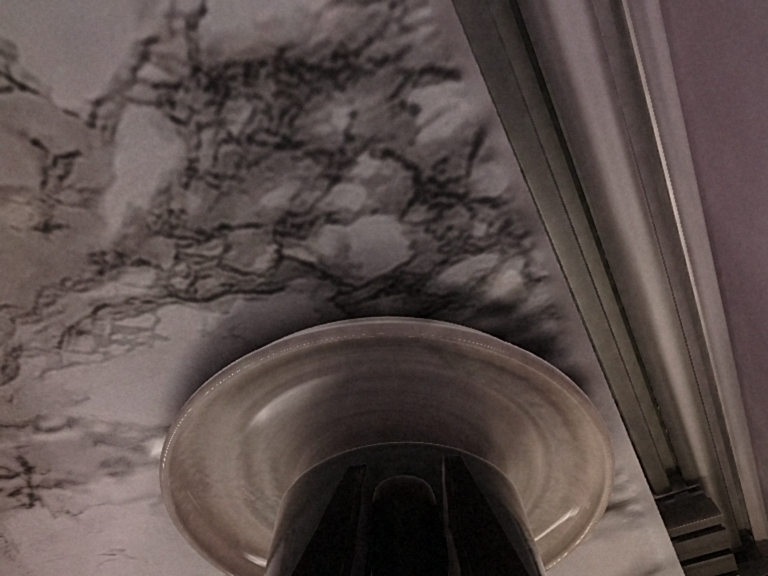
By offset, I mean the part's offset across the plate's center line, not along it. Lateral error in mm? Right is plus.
4.5 mm
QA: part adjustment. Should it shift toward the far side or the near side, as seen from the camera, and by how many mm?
Far side, 13.9 mm
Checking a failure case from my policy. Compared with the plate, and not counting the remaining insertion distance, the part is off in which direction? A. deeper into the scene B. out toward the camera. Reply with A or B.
B
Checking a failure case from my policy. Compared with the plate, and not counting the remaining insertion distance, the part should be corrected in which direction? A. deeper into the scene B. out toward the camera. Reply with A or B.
A
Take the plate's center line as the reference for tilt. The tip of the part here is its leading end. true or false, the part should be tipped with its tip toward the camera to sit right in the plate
false
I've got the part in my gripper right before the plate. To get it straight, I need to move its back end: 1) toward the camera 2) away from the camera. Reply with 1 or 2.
1
